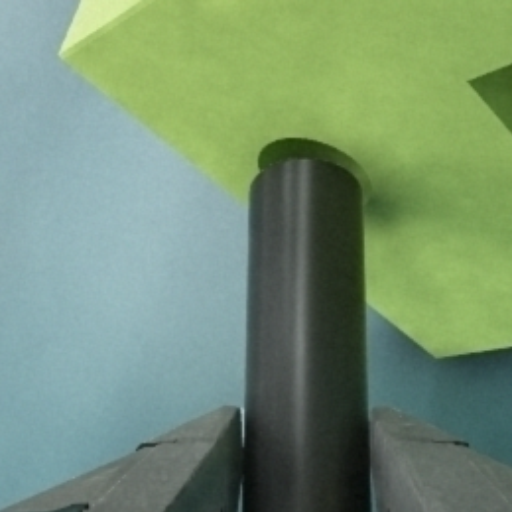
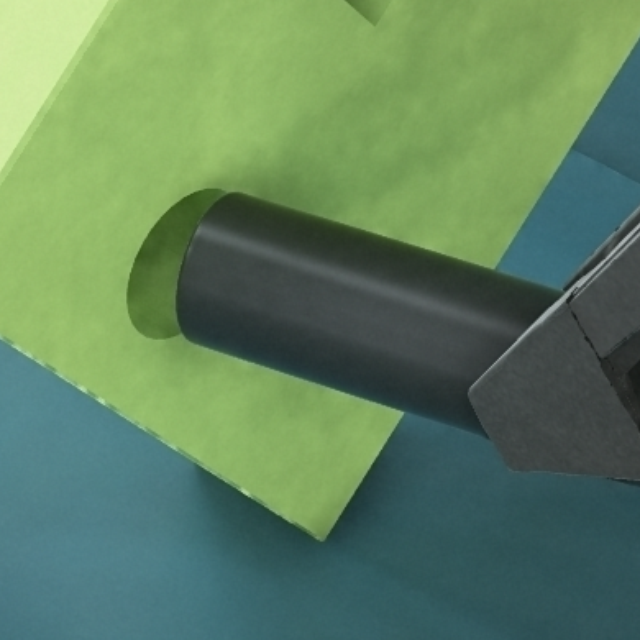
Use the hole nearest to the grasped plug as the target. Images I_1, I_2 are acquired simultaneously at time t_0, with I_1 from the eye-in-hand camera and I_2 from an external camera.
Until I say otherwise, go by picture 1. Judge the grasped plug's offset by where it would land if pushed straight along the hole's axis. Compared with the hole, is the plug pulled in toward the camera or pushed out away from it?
Pulled in
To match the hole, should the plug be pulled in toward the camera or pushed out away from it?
Pushed out
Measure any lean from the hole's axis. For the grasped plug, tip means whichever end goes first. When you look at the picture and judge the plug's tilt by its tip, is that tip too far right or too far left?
The tip is too far left.
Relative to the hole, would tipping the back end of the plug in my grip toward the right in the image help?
No
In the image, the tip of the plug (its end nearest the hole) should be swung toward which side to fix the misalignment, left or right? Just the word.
right
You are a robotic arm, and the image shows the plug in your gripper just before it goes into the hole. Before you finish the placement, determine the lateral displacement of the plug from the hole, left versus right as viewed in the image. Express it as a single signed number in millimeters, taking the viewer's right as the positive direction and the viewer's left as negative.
-1 mm
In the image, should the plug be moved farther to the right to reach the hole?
Yes
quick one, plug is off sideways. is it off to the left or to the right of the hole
to the left
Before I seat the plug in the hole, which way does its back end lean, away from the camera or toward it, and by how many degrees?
Toward the camera, by 5 degrees.
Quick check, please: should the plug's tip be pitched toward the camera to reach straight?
Yes
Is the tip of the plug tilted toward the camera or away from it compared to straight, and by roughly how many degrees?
Away from the camera, 5°
